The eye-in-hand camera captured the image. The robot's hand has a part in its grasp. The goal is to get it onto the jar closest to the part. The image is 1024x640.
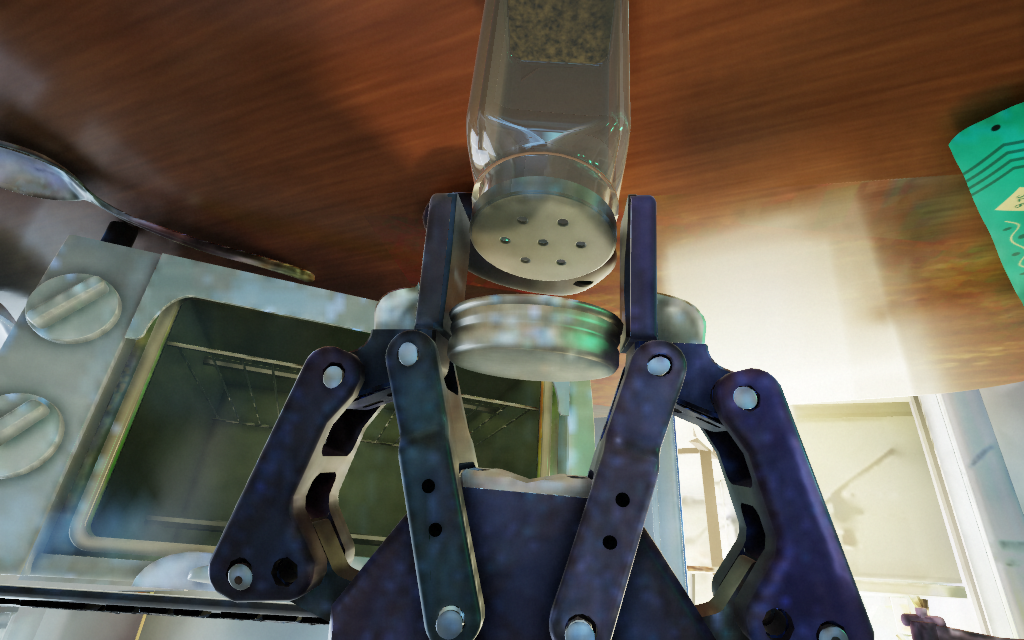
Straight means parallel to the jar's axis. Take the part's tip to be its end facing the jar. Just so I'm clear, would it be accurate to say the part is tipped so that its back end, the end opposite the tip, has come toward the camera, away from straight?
No
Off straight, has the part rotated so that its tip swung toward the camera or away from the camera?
Toward the camera
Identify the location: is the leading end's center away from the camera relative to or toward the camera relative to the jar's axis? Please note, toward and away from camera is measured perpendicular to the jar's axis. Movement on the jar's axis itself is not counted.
away
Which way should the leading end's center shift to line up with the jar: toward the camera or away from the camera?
toward
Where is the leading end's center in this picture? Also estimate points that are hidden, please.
[537, 322]
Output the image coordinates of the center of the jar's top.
[542, 243]
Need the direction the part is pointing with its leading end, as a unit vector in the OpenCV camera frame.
[0.06, -0.96, 0.27]
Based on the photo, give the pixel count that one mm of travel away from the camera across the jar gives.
2.1
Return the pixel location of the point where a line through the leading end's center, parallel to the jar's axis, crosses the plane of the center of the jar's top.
[540, 248]
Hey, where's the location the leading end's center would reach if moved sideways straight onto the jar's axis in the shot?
[538, 318]
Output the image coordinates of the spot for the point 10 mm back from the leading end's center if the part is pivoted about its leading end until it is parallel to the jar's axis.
[535, 357]
